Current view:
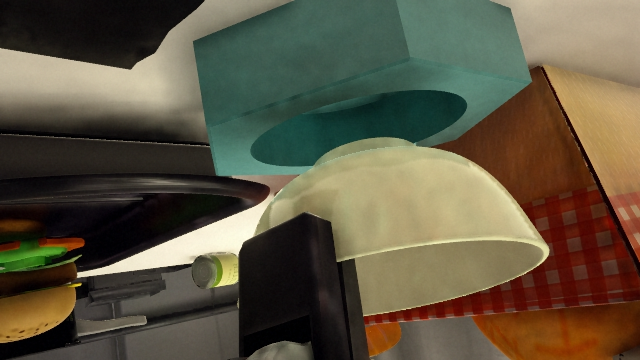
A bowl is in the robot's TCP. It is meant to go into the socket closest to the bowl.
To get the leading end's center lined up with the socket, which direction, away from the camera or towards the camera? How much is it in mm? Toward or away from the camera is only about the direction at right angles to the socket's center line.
away, 22.8 mm

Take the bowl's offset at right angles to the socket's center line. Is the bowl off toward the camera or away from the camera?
toward the camera

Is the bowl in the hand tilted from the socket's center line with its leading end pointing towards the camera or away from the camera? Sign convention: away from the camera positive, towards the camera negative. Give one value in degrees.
12.5

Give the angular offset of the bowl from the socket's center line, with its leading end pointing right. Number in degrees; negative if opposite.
0.7

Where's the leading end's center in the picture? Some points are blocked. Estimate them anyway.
[365, 164]

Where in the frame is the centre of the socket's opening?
[357, 134]

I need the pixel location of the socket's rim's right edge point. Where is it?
[466, 110]

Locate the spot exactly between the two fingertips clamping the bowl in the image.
[294, 236]

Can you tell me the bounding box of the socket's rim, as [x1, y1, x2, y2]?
[250, 89, 466, 166]

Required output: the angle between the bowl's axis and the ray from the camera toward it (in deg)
65.4°

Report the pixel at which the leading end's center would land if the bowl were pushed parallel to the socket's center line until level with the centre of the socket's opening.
[354, 114]

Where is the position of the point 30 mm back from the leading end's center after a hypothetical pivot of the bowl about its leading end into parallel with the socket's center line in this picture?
[387, 264]
